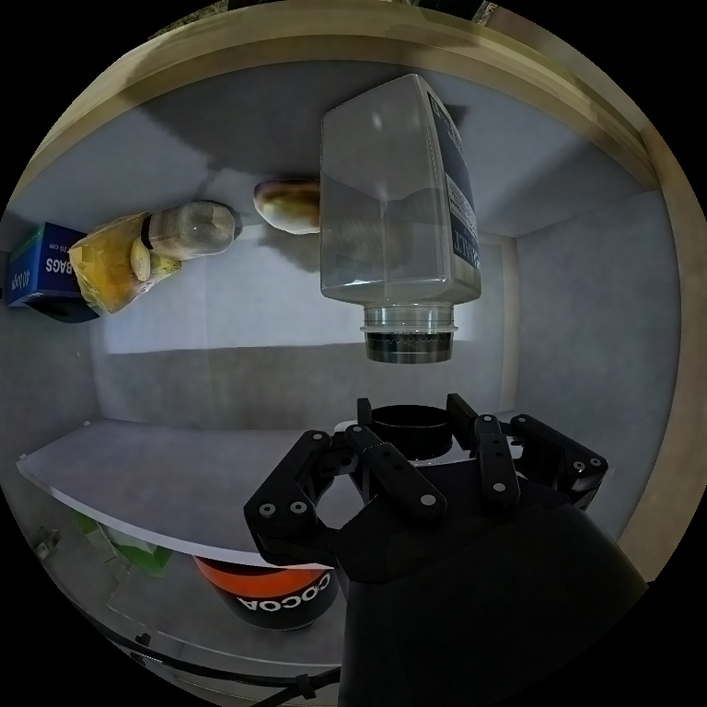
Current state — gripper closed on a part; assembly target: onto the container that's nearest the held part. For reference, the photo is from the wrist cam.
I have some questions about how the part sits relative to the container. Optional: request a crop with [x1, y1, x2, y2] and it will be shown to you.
[300, 290, 480, 470]
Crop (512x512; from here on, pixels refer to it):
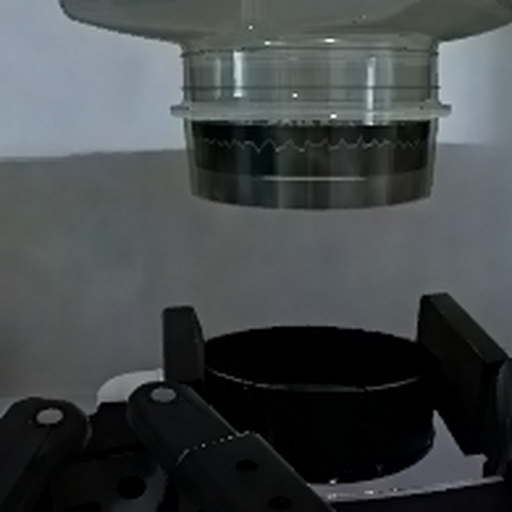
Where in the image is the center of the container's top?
(310, 189)
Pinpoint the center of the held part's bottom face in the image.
(316, 353)
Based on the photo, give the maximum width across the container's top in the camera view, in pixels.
242 px
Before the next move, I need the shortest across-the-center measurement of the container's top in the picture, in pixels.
36 px
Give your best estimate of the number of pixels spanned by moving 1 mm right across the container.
5.0
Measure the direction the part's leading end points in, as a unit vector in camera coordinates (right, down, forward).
[0.00, -1.00, -0.04]
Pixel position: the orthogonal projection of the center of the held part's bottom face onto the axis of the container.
(306, 360)
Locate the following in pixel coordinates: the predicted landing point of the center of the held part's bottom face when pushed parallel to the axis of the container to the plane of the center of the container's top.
(320, 186)
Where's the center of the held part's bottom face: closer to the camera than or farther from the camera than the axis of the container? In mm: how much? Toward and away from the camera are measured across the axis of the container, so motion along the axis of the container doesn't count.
Hard to tell from this view: probably between 3 mm closer and 13 mm farther. A closer look or another angle would help.
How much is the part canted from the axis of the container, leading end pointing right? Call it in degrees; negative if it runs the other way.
0.4
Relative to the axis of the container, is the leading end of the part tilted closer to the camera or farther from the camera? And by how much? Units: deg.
Farther, 5.6°
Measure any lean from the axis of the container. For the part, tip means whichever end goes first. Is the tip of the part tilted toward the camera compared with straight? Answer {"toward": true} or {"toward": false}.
{"toward": false}
